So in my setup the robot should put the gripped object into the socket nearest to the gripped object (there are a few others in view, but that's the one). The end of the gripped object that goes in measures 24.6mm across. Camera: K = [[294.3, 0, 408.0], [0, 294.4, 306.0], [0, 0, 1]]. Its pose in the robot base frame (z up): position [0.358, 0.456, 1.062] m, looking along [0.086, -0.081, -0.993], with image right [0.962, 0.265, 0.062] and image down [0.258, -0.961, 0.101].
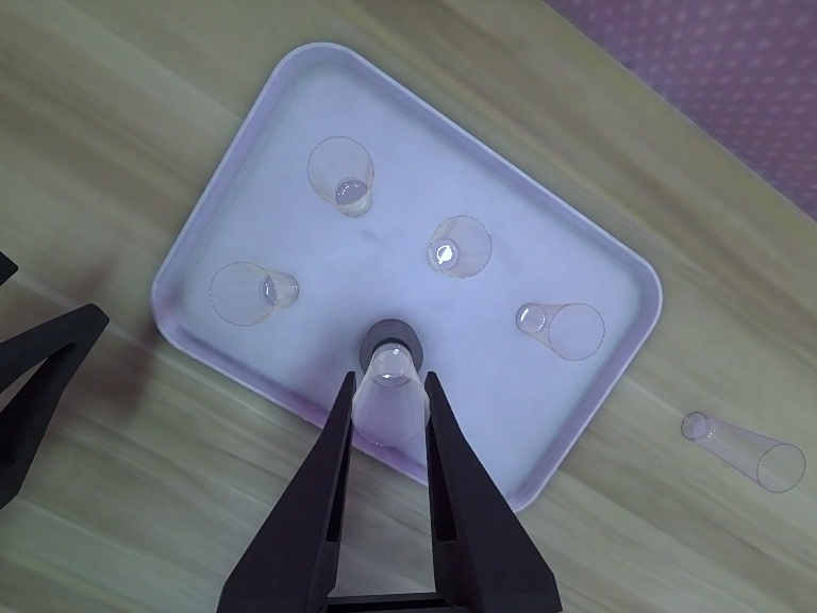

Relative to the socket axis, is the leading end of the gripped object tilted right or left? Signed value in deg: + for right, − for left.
1

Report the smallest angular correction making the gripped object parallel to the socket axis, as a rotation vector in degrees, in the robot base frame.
[-6, 0, 0]
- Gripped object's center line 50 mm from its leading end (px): (390, 405)
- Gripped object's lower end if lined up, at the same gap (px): (391, 361)
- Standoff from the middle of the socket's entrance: 1.1 cm
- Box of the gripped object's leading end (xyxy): [371, 342, 411, 379]

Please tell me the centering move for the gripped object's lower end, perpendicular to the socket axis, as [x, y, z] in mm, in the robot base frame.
[-0.1, -0.4, 0.0]
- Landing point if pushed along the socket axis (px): (391, 356)

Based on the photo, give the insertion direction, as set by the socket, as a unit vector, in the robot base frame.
[0.00, 0.00, -1.00]
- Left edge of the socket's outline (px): (371, 357)
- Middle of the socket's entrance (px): (391, 356)
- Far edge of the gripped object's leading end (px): (392, 379)
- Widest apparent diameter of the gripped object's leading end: 40 px
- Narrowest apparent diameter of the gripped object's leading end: 37 px
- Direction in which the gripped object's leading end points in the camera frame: [-0.04, -0.19, 0.98]
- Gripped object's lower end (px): (391, 361)
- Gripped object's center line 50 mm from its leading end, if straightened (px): (392, 394)

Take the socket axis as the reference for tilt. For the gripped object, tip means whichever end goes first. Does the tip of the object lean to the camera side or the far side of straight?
It leans to the camera side, by 5°.

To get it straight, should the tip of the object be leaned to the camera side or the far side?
Lean it 5° to the far side.
